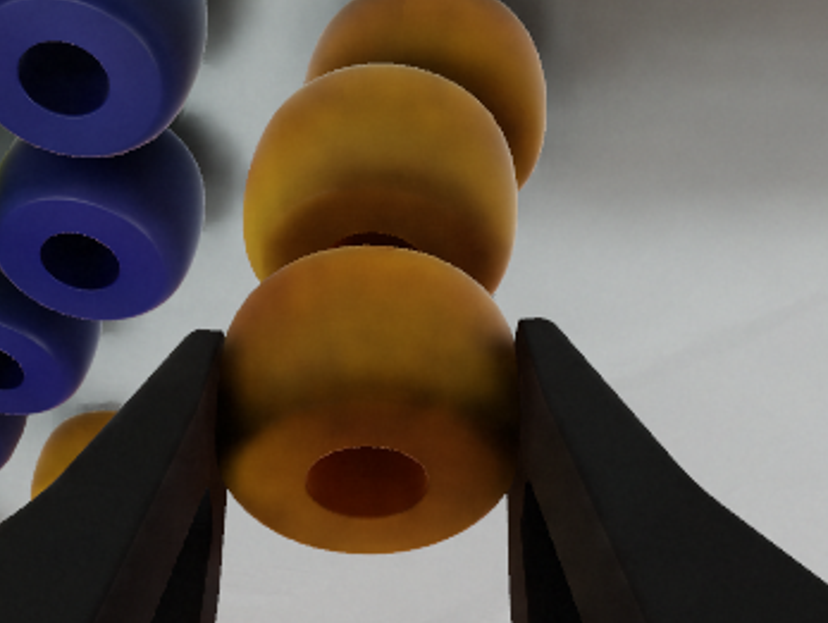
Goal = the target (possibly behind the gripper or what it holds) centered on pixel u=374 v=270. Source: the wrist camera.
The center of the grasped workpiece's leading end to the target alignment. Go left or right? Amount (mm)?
0.2 mm left

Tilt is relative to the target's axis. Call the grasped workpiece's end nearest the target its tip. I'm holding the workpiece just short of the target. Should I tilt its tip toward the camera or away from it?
Toward the camera.

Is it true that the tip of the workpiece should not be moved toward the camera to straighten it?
No
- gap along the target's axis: 6.3 mm

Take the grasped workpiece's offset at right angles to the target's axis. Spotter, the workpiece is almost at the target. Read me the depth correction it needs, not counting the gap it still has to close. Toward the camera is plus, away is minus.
+2.2 mm

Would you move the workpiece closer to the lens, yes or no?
Yes
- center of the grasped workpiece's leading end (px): (369, 332)
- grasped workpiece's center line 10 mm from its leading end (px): (368, 411)
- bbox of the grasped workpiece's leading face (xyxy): [237, 235, 501, 415]
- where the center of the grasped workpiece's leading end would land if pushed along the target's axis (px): (374, 285)
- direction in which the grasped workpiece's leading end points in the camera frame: [0.06, -0.55, 0.84]
